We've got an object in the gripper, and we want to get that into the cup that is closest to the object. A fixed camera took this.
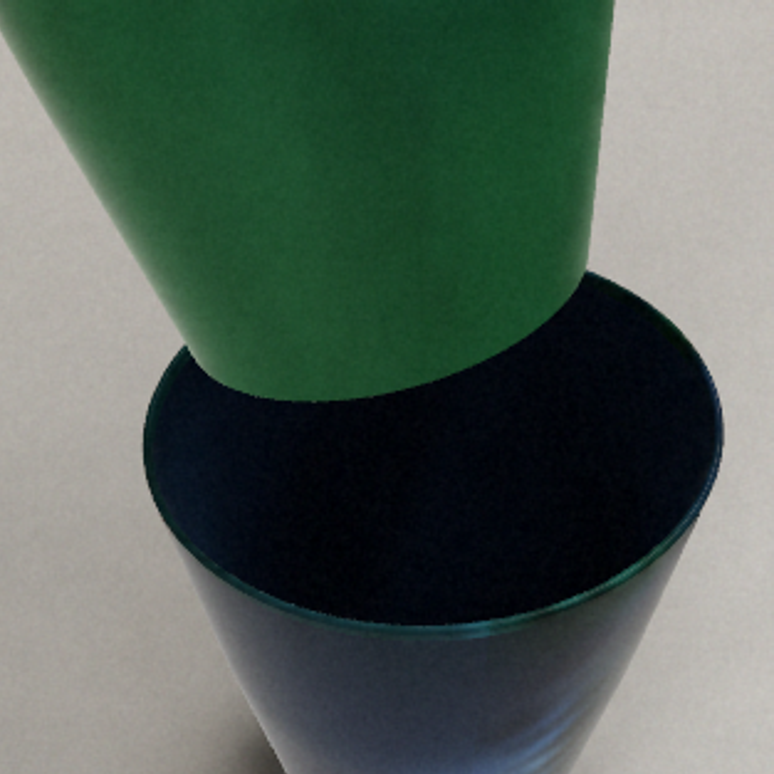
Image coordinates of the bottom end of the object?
(380, 285)

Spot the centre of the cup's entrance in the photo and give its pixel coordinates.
(421, 413)

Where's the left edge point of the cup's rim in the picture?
(150, 422)

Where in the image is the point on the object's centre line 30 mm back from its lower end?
(330, 57)

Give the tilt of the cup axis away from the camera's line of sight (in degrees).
48.1 deg

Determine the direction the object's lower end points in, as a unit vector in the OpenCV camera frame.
[0.30, 0.72, 0.62]

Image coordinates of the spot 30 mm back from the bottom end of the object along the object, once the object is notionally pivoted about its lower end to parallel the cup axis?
(375, 66)

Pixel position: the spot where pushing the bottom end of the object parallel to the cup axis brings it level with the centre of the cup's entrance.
(382, 407)

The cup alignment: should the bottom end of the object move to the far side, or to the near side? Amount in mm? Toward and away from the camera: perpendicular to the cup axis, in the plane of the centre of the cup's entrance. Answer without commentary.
Near side, 1.4 mm

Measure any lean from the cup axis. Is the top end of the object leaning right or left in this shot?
Left.

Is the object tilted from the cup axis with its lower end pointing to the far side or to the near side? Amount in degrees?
Near side, 8.3 deg
